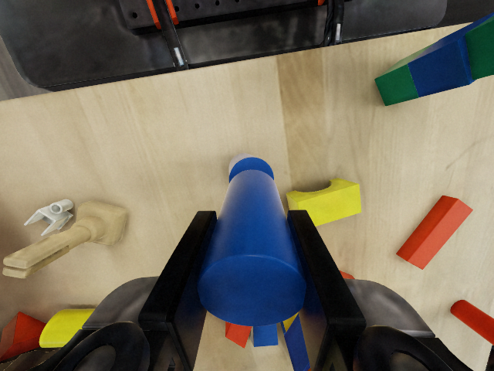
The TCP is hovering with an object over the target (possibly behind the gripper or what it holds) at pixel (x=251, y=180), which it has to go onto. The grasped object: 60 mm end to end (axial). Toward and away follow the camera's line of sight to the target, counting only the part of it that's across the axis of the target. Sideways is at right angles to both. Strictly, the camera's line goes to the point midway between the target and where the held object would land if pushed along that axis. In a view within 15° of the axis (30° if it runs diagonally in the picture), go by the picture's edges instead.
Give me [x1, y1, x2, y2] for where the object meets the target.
[200, 120, 400, 320]
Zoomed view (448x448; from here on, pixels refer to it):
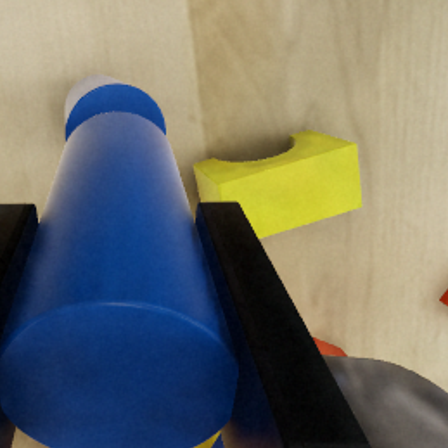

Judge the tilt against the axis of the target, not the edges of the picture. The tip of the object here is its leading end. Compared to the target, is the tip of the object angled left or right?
Right.

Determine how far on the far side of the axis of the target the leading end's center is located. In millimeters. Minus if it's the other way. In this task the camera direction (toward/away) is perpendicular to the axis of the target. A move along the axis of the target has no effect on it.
4.4

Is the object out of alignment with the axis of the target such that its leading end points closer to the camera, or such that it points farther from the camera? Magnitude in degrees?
closer, 6°

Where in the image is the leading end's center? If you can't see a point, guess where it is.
(117, 163)

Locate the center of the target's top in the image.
(116, 135)

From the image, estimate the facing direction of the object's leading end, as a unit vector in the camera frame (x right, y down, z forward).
[0.03, -0.41, 0.91]

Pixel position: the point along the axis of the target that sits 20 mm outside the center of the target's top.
(128, 153)

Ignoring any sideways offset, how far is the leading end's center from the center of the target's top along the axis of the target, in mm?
Hard to tell when looking along the axis: probably 0 to 11 mm. A side view would help.

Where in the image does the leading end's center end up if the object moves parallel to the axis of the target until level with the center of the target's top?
(113, 154)

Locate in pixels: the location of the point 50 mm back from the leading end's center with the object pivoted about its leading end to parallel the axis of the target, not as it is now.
(170, 268)
